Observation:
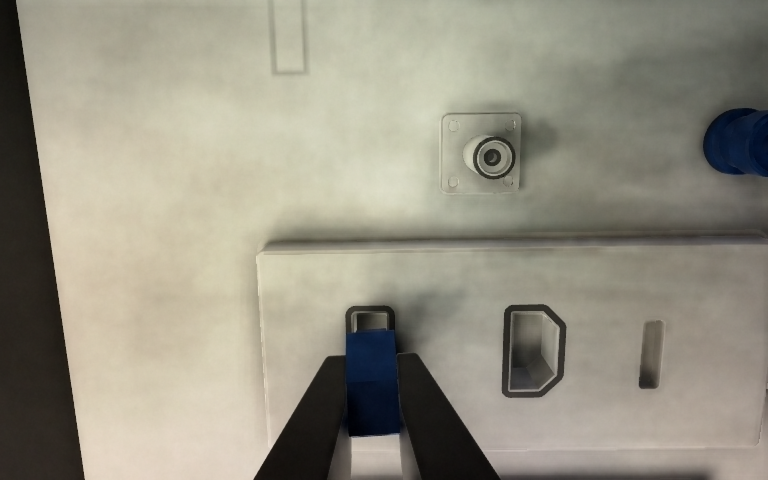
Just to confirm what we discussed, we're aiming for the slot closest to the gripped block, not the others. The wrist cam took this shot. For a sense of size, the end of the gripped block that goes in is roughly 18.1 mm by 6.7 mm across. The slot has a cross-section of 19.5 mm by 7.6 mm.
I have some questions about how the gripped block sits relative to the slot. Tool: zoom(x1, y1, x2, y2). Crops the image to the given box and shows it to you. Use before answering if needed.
zoom(250, 240, 490, 480)
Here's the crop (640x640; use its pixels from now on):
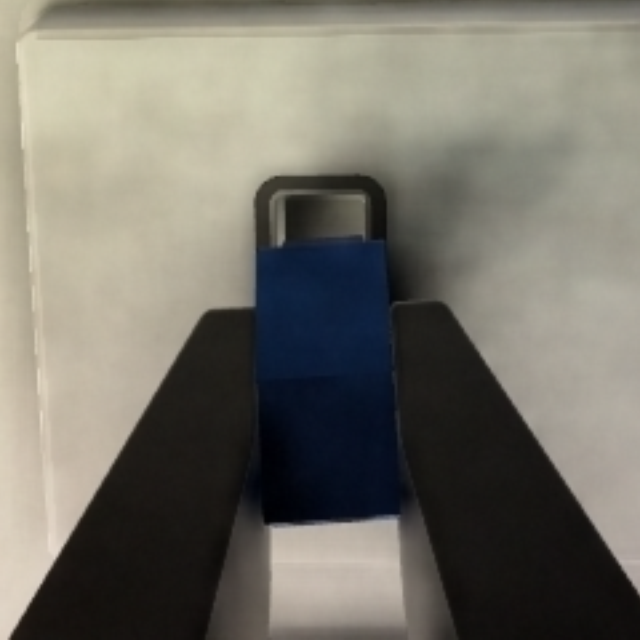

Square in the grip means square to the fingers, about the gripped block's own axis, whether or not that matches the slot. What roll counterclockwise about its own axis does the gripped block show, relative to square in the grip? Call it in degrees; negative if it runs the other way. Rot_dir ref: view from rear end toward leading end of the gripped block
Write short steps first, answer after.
Across its leading end, its midline runs from [289, 348] to [370, 343]
Square in the fingers, that would run from [289, 347] to [370, 344]
So it's rolled about 1° counterclockwise
=> 1

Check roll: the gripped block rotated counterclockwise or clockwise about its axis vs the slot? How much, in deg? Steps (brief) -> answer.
Across its leading end, its midline runs from [289, 348] to [370, 343]
Matched to the slot, that would run from [289, 346] to [370, 345]
So it's rolled about 3° counterclockwise
=> Counterclockwise, 3°

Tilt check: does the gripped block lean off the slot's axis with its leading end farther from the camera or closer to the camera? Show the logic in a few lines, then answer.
Leading end at [330, 345]
20 mm back along its center line: [328, 421]
If it were straight, that would be at [324, 471]
The difference has a component of 48.4 px closer to the camera
At about 13.16 px/mm, that's 48.4 / 13.16 = 3.7 mm
Its rear end leans asin(3.7 / 20) = 11° that way, so its leading end points farther from the camera
=> Farther

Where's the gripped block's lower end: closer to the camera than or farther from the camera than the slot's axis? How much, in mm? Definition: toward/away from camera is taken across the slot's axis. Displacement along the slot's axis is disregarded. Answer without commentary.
Farther, 1.7 mm

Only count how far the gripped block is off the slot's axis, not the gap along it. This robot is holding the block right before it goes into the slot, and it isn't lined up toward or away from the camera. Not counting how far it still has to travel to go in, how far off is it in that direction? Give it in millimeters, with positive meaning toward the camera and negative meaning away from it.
-1.7 mm

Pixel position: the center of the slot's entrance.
[322, 303]

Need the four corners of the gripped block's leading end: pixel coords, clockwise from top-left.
[282, 240], [363, 235], [377, 450], [297, 456]

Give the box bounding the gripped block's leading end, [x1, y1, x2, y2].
[282, 235, 377, 456]

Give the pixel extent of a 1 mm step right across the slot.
11.7

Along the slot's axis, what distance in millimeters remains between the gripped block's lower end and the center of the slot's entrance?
4.5 mm

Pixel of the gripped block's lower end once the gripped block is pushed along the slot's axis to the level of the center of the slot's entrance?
[331, 323]
